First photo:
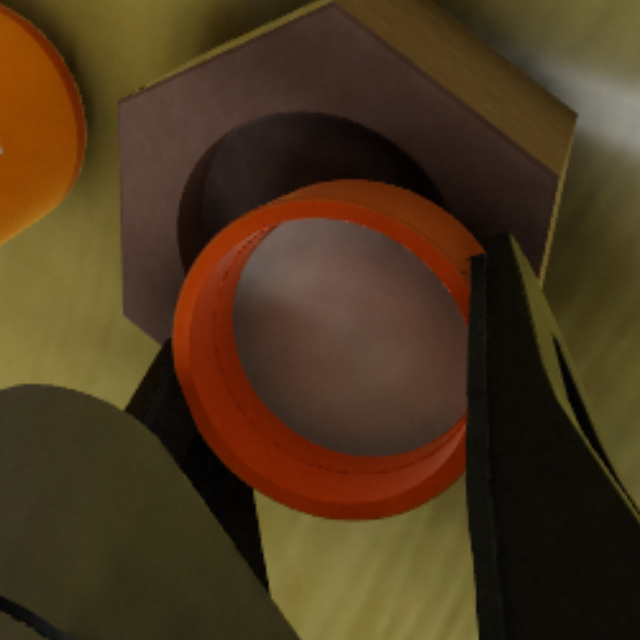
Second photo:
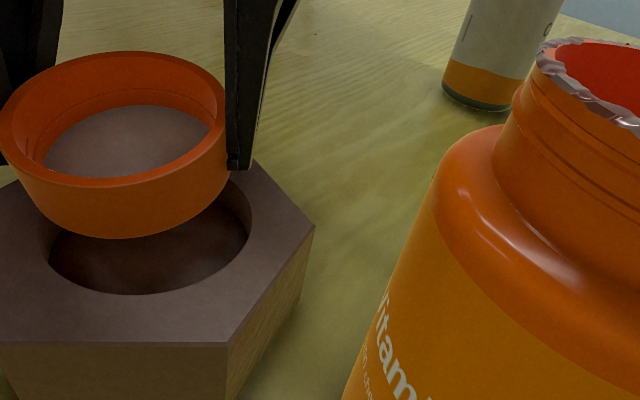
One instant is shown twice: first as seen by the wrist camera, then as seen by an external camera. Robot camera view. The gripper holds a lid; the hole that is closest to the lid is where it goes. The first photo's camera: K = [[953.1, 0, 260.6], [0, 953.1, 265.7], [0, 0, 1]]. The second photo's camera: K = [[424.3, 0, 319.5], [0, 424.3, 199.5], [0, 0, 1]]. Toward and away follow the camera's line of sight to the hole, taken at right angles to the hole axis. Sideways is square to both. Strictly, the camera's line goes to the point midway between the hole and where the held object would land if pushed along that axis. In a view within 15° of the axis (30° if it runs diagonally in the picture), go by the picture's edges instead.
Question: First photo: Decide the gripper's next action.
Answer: Tilt the lid's tail end 6° right and 9° away from the camera, pivoting on its leading end. Move the lid 13 mm left and 2 mm towards the camera. Then slide it straight in.
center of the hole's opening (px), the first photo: (312, 256)
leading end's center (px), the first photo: (359, 328)
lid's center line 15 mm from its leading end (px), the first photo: (331, 357)
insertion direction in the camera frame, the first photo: [0.36, -0.41, 0.84]
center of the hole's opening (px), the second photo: (152, 215)
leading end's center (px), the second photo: (137, 164)
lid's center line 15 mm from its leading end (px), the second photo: (123, 120)
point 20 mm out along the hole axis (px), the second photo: (146, 149)
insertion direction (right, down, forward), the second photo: [-0.17, 0.76, 0.62]
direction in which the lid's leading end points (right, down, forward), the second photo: [-0.11, 0.64, 0.76]
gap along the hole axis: 7 mm
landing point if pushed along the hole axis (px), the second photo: (139, 184)
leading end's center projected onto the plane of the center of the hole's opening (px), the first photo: (370, 309)
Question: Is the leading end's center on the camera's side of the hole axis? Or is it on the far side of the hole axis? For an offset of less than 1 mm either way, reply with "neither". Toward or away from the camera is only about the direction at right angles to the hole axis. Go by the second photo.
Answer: far side
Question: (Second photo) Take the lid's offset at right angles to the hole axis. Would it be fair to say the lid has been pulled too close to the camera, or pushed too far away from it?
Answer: pushed
